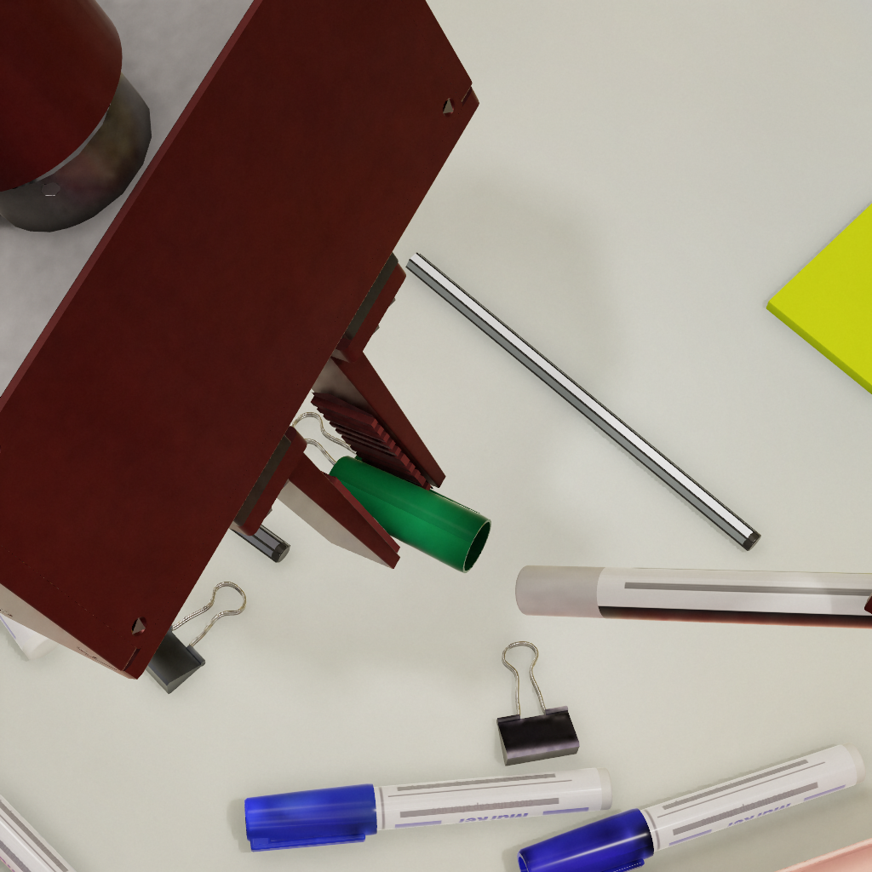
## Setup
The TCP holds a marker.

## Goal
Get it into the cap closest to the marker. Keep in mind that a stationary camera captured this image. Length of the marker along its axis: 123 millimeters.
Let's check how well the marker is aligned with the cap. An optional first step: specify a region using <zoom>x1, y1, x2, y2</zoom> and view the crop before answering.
<zoom>400, 490, 700, 790</zoom>
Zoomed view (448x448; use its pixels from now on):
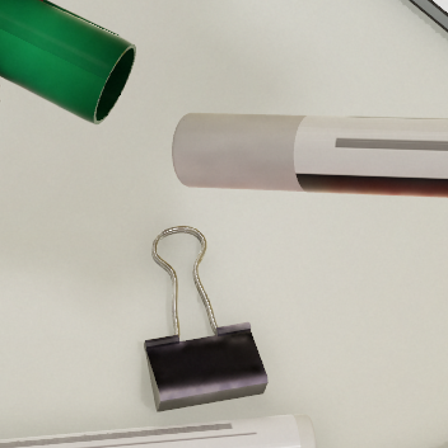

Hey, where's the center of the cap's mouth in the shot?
(115, 84)

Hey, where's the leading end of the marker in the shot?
(186, 149)

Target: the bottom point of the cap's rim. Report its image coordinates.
(97, 121)

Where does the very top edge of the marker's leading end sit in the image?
(191, 113)

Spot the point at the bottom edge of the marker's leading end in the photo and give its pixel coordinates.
(182, 186)

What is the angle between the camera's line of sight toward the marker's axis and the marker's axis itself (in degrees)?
63°

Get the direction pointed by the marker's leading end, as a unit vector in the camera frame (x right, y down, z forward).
[-0.87, 0.01, 0.49]

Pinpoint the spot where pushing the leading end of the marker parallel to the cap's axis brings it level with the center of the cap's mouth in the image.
(108, 111)

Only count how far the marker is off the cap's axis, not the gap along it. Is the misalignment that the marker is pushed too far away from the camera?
Yes

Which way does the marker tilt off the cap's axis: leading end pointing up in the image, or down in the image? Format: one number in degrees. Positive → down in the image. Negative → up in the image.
22

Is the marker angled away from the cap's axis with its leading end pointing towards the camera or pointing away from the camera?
Away

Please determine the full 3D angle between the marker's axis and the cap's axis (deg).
28°
